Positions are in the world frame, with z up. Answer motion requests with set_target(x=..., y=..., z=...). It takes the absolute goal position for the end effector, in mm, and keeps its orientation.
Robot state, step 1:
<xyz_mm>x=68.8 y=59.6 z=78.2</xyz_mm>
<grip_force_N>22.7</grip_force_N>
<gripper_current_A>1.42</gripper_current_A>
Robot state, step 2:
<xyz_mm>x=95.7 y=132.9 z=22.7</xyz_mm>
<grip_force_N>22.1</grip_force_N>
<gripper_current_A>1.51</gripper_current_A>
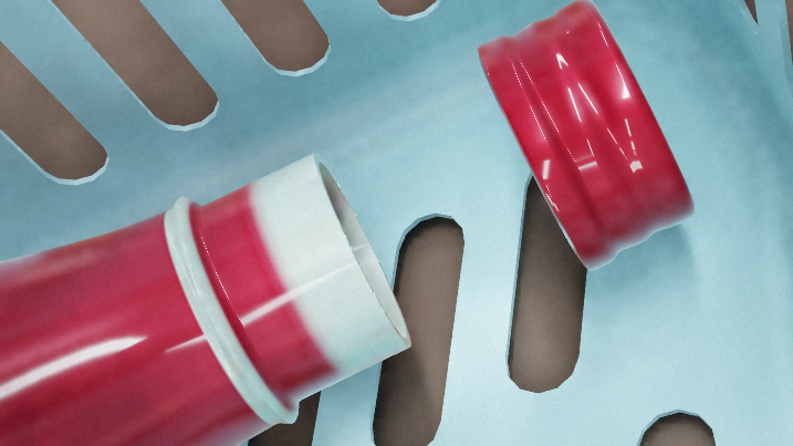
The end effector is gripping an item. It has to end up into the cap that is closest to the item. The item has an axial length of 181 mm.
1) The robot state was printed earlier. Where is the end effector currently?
x=95.7 y=132.9 z=22.7

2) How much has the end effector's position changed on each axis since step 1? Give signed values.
x=26.9 y=73.3 z=-55.5
